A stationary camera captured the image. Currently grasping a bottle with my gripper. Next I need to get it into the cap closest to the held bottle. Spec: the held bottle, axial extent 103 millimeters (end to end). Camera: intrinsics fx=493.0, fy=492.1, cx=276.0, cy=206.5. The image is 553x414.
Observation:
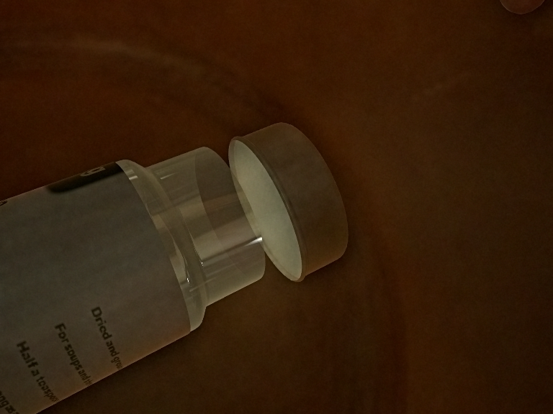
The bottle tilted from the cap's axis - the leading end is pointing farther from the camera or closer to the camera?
Farther
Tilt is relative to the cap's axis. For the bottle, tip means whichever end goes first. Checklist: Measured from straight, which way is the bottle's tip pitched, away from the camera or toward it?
The tip is pitched 6° away from the camera.
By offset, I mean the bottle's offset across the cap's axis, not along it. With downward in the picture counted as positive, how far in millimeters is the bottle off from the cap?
-2.9 mm
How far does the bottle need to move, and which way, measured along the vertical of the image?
2.9 mm toward the bottom
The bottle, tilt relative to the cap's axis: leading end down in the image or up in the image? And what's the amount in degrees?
1° down
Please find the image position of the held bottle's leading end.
(227, 214)
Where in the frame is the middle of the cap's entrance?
(263, 211)
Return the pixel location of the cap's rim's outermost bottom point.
(295, 280)
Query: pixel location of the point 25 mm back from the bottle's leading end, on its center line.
(132, 256)
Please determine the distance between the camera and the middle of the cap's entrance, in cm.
12.7 cm
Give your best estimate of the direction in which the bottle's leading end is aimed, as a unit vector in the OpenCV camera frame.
[0.84, -0.38, 0.39]
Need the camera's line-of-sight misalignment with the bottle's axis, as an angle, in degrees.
73
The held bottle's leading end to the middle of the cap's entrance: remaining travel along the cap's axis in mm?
9.2 mm
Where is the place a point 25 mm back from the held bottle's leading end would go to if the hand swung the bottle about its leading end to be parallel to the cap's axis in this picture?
(132, 257)
